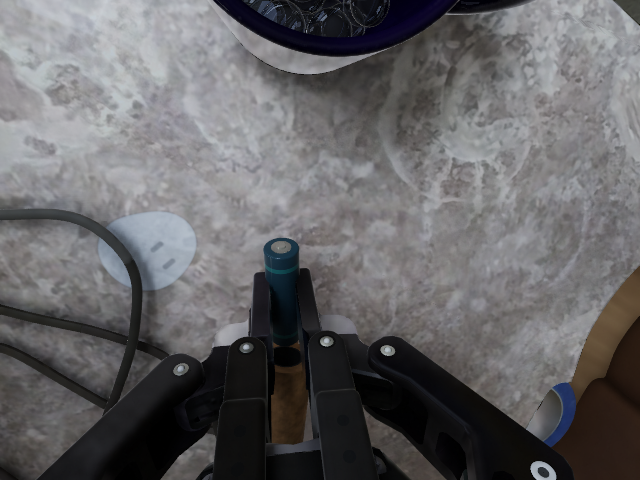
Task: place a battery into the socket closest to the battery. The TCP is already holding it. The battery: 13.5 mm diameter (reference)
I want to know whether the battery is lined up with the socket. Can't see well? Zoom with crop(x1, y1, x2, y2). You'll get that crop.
crop(170, 200, 380, 410)
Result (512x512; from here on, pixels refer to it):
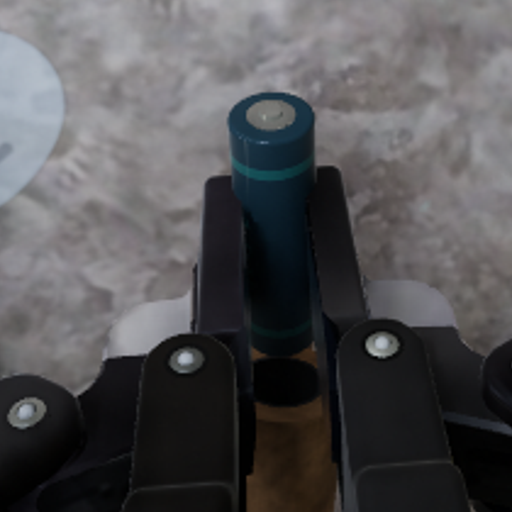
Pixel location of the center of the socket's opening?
(281, 380)
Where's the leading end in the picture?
(281, 330)
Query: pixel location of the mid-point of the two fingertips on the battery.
(275, 216)
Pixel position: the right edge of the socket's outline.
(320, 383)
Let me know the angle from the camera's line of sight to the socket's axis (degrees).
56 deg
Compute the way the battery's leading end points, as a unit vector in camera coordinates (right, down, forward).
[-0.02, 0.81, 0.58]
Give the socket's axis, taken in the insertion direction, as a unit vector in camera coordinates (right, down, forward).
[-0.11, 0.95, 0.31]
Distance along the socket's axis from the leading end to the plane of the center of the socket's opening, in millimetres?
7.9 mm
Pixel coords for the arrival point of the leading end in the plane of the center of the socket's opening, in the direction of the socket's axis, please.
(278, 367)
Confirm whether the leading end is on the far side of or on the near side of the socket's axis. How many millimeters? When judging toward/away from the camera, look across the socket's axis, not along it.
Far side, 4.0 mm
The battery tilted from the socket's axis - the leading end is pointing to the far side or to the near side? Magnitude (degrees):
Far side, 18 deg
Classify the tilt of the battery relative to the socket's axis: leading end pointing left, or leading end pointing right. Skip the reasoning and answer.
Right
